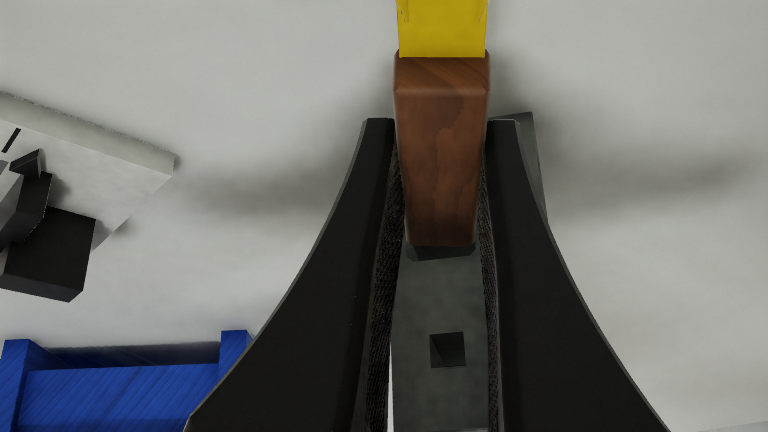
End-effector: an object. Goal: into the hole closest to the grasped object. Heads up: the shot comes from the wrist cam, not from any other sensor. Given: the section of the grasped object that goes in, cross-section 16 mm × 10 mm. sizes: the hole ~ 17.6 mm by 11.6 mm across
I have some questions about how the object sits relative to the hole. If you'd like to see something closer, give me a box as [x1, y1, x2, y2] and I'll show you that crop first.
[270, 110, 540, 380]
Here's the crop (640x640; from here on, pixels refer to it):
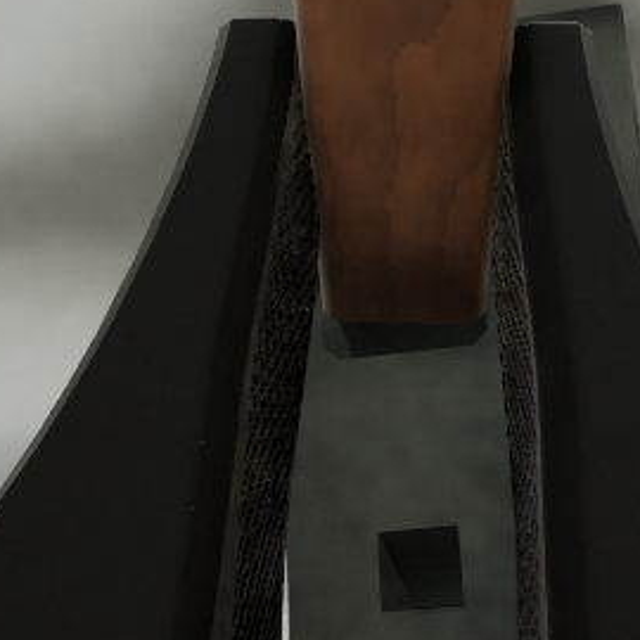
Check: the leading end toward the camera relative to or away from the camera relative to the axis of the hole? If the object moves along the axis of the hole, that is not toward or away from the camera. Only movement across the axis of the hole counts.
toward
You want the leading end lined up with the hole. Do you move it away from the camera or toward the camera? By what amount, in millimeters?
3 mm away
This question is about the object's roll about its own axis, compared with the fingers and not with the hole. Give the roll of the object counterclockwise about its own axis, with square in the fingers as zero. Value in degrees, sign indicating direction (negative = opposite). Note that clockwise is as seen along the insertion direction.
0
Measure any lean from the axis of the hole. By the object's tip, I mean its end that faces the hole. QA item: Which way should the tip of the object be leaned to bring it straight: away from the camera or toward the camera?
The tip should be leaned 4° toward the camera.
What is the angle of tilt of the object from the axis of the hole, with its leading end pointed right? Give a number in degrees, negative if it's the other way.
-8
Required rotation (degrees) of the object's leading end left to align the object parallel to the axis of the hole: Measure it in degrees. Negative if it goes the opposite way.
-8
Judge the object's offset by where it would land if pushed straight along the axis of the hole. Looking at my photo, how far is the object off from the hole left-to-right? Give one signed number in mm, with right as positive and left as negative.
+1 mm
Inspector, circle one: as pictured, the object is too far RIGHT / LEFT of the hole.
Right
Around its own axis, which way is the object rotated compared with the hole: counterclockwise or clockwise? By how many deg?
5 degrees clockwise
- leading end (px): (404, 283)
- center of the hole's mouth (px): (402, 303)
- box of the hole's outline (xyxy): [319, 245, 489, 361]
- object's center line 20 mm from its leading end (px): (404, 189)
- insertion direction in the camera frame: [0.21, 0.45, 0.86]
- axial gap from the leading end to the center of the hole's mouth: 11 mm
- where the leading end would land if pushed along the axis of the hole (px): (418, 327)
